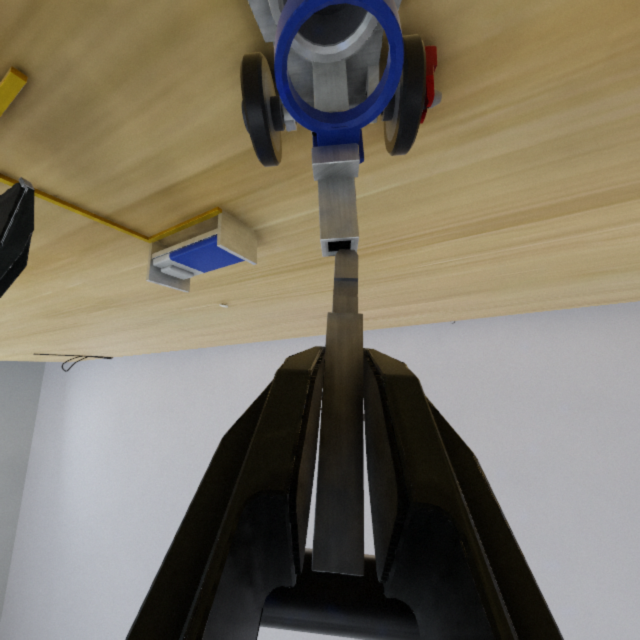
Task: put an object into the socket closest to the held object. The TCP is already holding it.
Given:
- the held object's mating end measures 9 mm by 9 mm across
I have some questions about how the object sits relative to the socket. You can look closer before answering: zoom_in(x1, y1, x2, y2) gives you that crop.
zoom_in(300, 230, 400, 330)
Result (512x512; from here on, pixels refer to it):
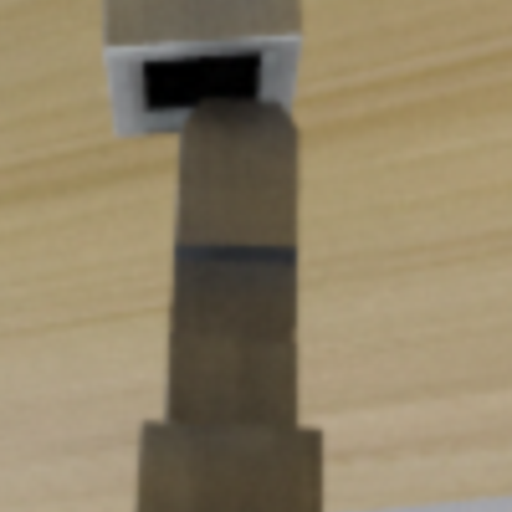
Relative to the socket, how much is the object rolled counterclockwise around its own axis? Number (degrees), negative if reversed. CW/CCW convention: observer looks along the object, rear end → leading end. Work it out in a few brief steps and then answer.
Across its leading end, its midline runs from (192,123) to (283,125)
Matched to the socket, that would run from (192,123) to (284,124)
So it's rolled about 1° clockwise
=> -1
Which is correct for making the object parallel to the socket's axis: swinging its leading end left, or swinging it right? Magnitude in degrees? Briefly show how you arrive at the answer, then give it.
Leading end at (238,124)
30 mm back along its center line: (228,459)
If it were straight, that would be at (262,492)
The difference has a component of 32.3 px left
At about 13.84 px/mm, that's 32.3 / 13.84 = 2.3 mm
Its rear end leans asin(2.3 / 30) = 4° that way, so its leading end points right
=> 4 degrees left
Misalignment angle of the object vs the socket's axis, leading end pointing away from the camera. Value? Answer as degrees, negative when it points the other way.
+15
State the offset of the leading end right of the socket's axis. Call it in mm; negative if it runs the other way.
+2.7
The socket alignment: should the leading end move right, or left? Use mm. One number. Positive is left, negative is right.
+2.7
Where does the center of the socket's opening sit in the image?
(202,91)
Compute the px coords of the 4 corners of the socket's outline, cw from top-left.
(136,64), (270,55), (263,116), (141,124)
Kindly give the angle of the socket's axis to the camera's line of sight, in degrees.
63
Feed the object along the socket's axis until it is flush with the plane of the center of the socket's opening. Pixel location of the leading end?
(236,90)
